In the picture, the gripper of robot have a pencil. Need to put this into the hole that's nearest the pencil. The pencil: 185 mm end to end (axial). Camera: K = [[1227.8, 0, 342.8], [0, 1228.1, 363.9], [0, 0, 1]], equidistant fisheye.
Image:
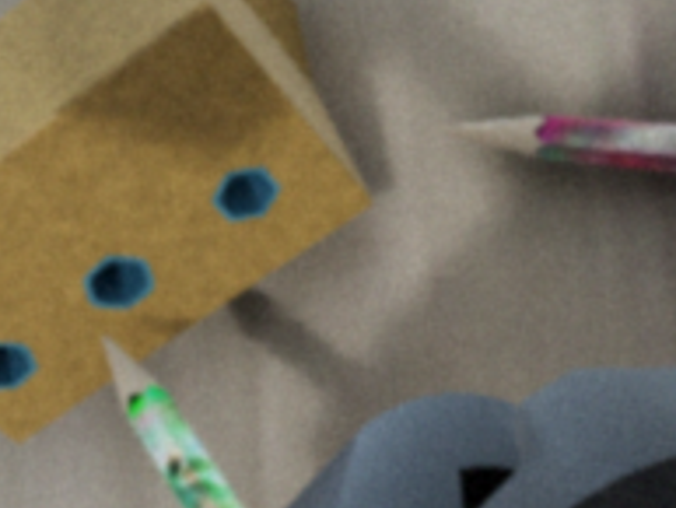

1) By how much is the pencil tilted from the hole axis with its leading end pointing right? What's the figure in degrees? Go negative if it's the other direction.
-11.6
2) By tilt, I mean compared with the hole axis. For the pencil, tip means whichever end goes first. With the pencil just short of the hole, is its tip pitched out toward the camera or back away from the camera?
Back away from the camera
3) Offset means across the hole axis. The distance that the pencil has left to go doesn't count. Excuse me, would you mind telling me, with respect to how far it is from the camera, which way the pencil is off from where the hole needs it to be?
Too far from the camera
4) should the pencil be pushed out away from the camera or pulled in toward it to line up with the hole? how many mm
pulled in toward the camera, 4 mm
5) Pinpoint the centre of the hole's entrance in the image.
(119, 283)
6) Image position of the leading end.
(105, 337)
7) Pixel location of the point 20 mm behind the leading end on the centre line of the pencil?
(151, 411)
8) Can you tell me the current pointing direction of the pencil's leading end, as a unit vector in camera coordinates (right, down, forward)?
[-0.48, -0.56, 0.68]
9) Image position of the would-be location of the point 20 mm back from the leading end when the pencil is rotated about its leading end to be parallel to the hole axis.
(127, 430)
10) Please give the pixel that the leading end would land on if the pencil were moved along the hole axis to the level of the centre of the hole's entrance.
(98, 308)
